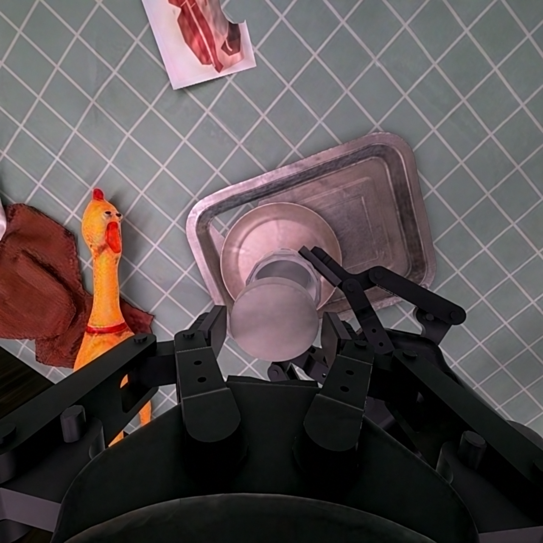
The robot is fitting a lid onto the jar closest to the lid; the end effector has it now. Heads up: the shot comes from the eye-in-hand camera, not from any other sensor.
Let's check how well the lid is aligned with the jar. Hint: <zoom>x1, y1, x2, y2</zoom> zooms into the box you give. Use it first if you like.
<zoom>160, 230, 350, 420</zoom>
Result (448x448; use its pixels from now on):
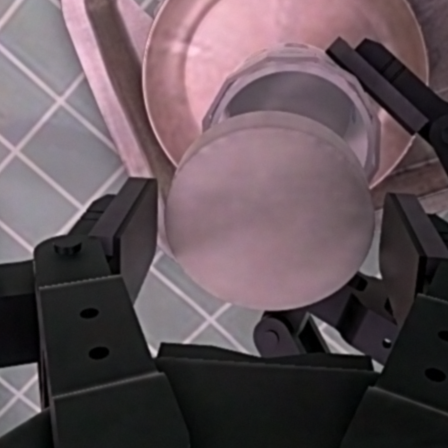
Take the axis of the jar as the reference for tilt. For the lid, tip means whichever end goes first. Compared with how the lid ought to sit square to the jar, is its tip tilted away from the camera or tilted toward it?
Toward it
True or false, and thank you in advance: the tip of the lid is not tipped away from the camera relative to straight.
True
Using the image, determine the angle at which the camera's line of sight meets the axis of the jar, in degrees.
17.1 deg
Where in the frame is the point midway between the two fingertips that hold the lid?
[269, 223]
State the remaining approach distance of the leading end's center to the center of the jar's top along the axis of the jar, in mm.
7 mm
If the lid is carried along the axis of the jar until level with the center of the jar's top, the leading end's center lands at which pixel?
[276, 196]
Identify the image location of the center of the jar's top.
[291, 146]
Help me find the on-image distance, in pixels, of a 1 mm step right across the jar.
3.6
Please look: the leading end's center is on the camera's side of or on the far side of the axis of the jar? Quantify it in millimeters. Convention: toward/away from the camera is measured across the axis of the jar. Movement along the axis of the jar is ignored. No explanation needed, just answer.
Far side, 15 mm
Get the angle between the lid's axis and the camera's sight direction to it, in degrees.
30.7 deg
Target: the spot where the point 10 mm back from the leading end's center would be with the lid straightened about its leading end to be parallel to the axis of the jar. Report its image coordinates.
[276, 221]
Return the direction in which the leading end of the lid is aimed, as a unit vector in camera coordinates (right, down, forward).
[0.04, -0.35, 0.94]
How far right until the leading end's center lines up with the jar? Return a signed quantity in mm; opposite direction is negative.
4
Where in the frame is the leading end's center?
[276, 206]
